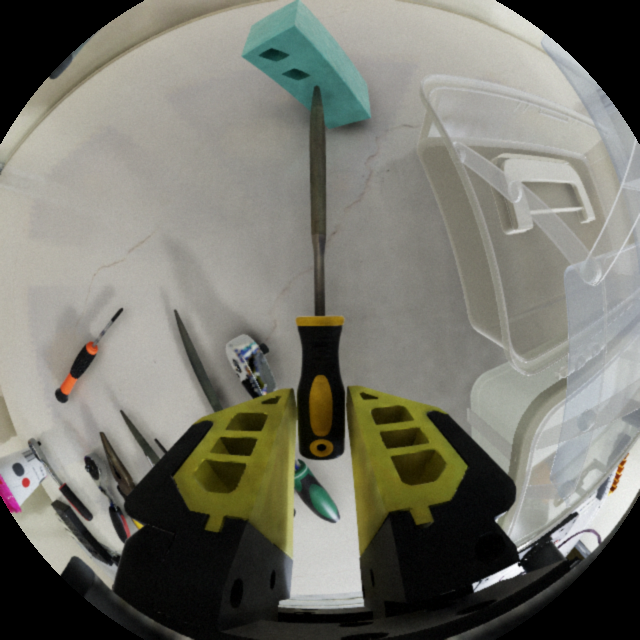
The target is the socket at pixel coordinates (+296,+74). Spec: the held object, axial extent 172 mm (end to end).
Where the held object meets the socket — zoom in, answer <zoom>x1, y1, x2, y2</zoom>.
<zoom>280, 20, 410, 150</zoom>
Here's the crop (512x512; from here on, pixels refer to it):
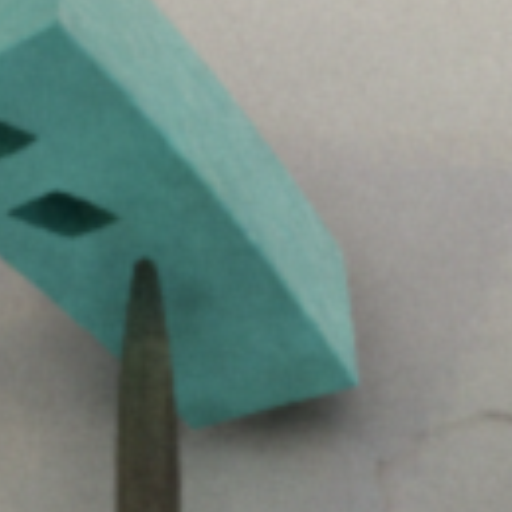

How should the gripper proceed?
Swing the held object's rear end 4° away from the camera, pivoting on its leading end. Move the held object 10.3 mm left and 6.2 mm towards the camera. Then push it straight in.

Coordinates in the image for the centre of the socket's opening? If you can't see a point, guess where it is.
(64, 214)

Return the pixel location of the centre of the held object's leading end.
(144, 261)

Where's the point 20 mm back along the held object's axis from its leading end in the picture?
(145, 355)

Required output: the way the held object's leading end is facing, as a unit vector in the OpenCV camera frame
[-0.01, -1.00, -0.03]

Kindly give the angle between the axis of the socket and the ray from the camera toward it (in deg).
40

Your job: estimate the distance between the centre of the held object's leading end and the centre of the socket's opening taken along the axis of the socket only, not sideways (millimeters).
2.7

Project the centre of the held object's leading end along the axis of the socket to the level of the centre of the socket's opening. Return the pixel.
(145, 248)
